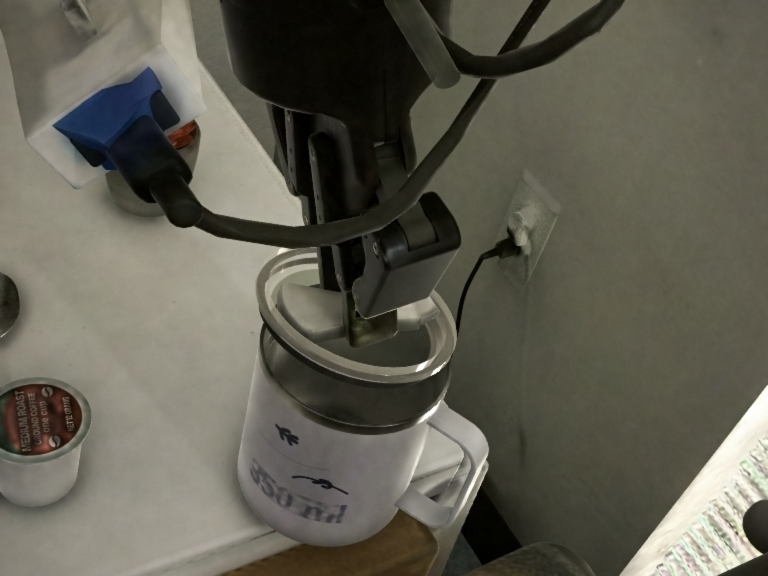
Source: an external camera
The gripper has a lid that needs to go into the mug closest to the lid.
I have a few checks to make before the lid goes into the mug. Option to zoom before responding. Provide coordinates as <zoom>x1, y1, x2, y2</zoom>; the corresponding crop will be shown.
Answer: <zoom>140, 150, 540, 550</zoom>
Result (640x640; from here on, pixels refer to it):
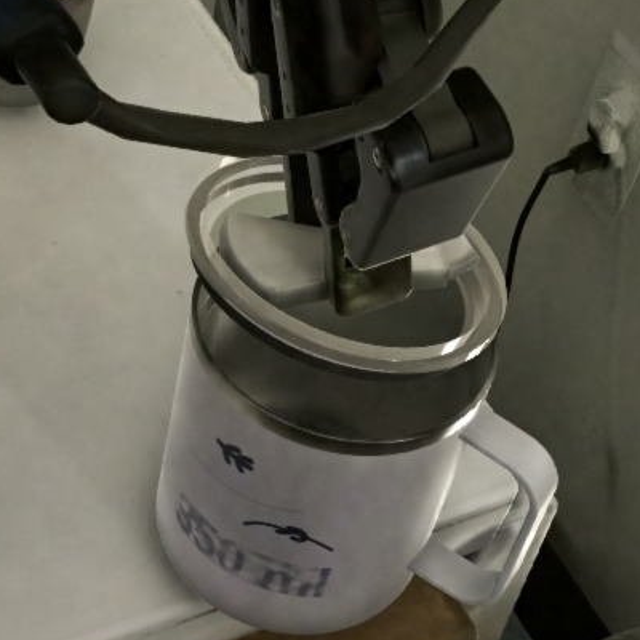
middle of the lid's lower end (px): (338, 274)
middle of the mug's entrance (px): (348, 318)
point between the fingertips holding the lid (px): (349, 264)
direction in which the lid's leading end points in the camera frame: [-0.34, 0.77, 0.54]
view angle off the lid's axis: 55 degrees
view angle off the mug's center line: 45 degrees
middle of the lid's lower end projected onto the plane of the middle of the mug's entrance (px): (325, 320)
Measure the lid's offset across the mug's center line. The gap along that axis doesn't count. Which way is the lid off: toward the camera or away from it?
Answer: Toward the camera, 3.2 mm.
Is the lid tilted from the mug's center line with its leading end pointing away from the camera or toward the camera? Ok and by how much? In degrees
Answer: 8 degrees toward
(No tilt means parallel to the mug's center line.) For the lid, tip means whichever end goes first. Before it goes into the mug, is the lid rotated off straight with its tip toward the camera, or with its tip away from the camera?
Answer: It's rotated with its tip toward the camera.
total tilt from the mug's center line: 10 degrees
